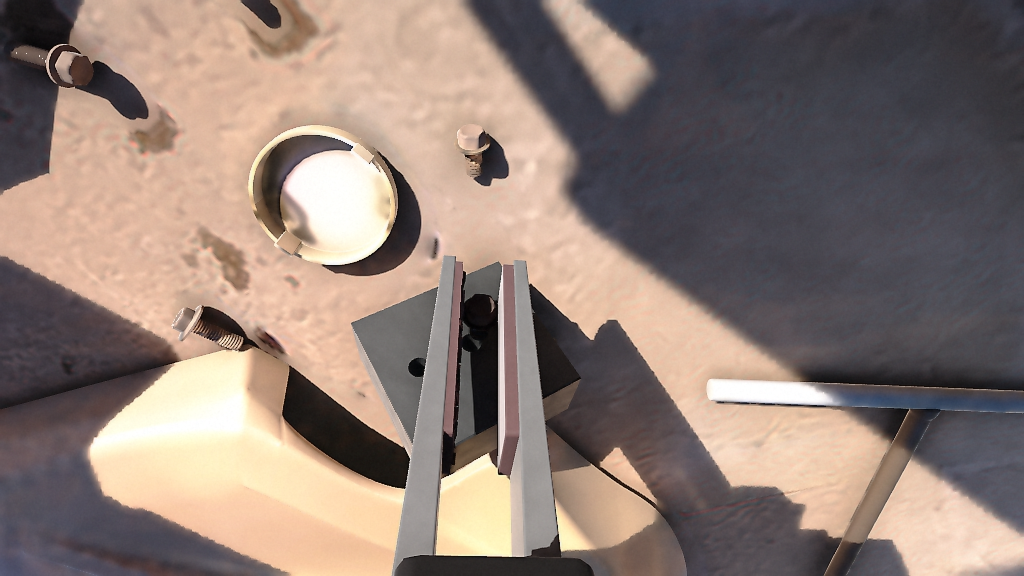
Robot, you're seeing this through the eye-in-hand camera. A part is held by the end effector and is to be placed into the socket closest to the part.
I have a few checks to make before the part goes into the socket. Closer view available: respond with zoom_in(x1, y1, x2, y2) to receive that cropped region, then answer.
zoom_in(440, 280, 540, 380)
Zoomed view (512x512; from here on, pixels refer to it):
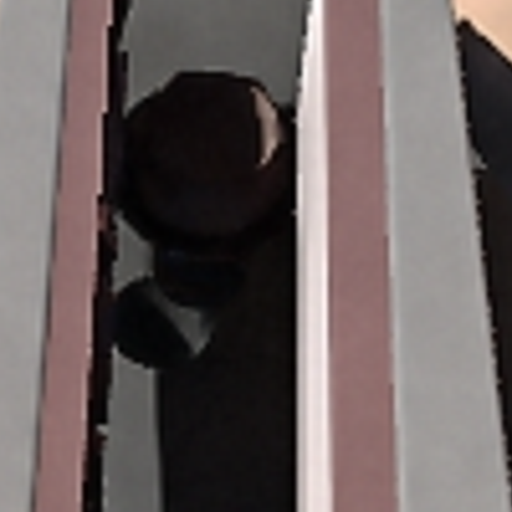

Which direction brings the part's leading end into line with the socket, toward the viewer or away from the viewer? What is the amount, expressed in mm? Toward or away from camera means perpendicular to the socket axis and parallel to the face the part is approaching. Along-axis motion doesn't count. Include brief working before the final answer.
Leading end at (198, 271), socket at (159, 321)
Gap along the axis ≈ 2.5 mm
Pushed straight in, it lands at (196, 291)
Its miss has a component of 32.8 px away from the viewer
Scale that way ≈ 14.16 px/mm
Offset = 32.8 / 14.16 = 2.3 mm
=> toward, 2.3 mm

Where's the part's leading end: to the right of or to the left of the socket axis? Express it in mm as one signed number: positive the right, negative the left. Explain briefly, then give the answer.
Leading end at (198, 271), socket at (159, 321)
Gap along the axis ≈ 2.5 mm
Pushed straight in, it lands at (196, 291)
Its miss has a component of 35.1 px to the right
Scale that way ≈ 16.21 px/mm
Offset = 35.1 / 16.21 = 2.2 mm
=> 2.2

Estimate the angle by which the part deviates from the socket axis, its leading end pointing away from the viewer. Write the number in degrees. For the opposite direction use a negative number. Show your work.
If it were straight, the part would be seen about 30° from end-on
It's seen about 26° from end-on
Its tail end leans 30 - 26 = 4° toward the viewer, so its leading end points away from the viewer
=> 4
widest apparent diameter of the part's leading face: 95 px
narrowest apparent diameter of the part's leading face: 84 px
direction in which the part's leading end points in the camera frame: [-0.09, 0.51, 0.86]
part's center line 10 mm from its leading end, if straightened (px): (207, 185)
